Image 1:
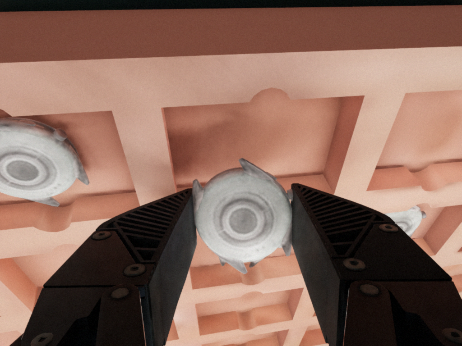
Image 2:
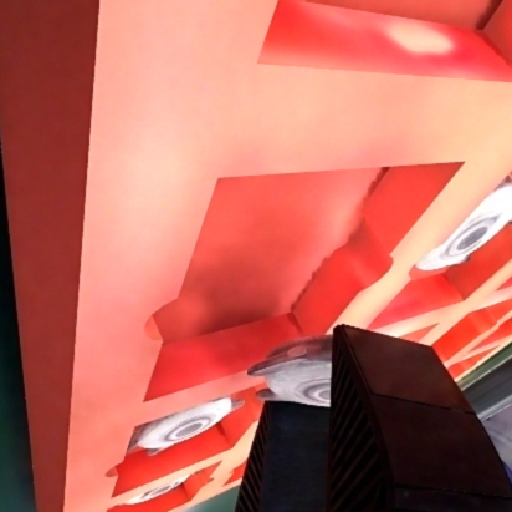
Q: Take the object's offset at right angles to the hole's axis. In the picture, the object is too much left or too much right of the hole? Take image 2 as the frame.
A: Too much right

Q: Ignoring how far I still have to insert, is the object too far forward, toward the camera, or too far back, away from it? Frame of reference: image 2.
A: It's too far back.

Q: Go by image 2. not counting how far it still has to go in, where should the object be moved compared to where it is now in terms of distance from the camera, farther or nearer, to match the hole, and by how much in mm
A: nearer, 18.7 mm

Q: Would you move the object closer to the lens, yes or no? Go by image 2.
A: Yes

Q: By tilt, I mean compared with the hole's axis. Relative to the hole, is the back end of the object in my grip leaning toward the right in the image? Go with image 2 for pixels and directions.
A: No

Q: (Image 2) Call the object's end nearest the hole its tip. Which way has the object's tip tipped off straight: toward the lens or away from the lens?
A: Away from the lens, by 7°.

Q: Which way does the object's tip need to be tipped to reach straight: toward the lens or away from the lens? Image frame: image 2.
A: Toward the lens, by 7°.

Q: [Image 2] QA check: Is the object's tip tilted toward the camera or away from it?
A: The tip is tilted 7° away from the camera.
